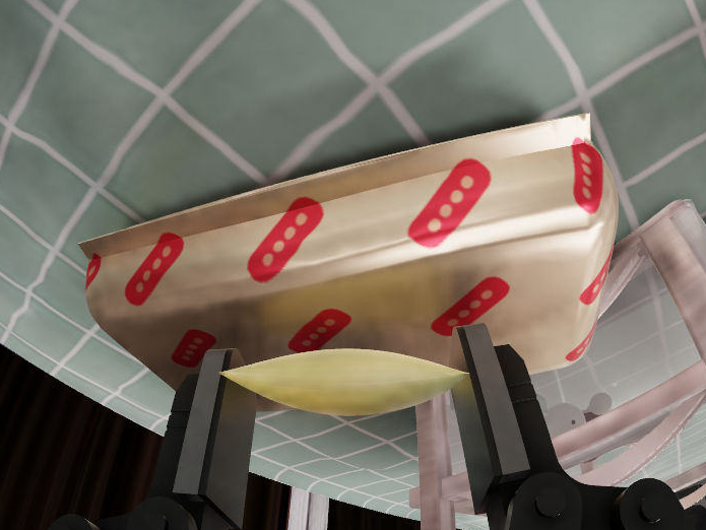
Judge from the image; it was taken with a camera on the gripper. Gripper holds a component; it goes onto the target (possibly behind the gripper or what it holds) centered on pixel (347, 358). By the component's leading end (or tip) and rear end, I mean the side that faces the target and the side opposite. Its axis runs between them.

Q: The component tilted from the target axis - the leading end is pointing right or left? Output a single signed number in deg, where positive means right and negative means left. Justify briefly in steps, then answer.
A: Leading end at [348, 350]
10 mm back along its center line: [348, 394]
If it were straight, that would be at [347, 388]
The difference has a component of 0.3 px right
At about 4.56 px/mm, that's 0.3 / 4.56 = 0.1 mm
Its rear end leans asin(0.1 / 10) = 1° that way, so its leading end points left
Answer: -1

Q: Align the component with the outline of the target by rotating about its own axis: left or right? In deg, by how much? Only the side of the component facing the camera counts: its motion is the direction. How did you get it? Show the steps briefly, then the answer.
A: Across its leading end, its midline runs from [297, 350] to [401, 349]
Matched to the target, that would run from [300, 351] to [400, 348]
So it's rolled about 9° right
Answer: 9° left

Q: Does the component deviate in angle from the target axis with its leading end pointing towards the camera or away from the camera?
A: towards

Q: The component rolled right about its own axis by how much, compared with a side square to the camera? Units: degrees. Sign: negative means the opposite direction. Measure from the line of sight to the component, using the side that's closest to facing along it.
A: -6

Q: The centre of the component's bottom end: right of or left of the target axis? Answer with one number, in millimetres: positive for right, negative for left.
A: +0.3

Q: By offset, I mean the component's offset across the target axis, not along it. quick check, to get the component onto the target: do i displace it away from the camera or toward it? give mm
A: away from the camera, 19.1 mm

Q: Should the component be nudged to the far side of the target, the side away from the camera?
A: Yes
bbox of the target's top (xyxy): [106, 242, 601, 413]
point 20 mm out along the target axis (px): [345, 424]
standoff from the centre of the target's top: 10.0 mm
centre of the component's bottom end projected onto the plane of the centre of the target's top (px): [349, 316]
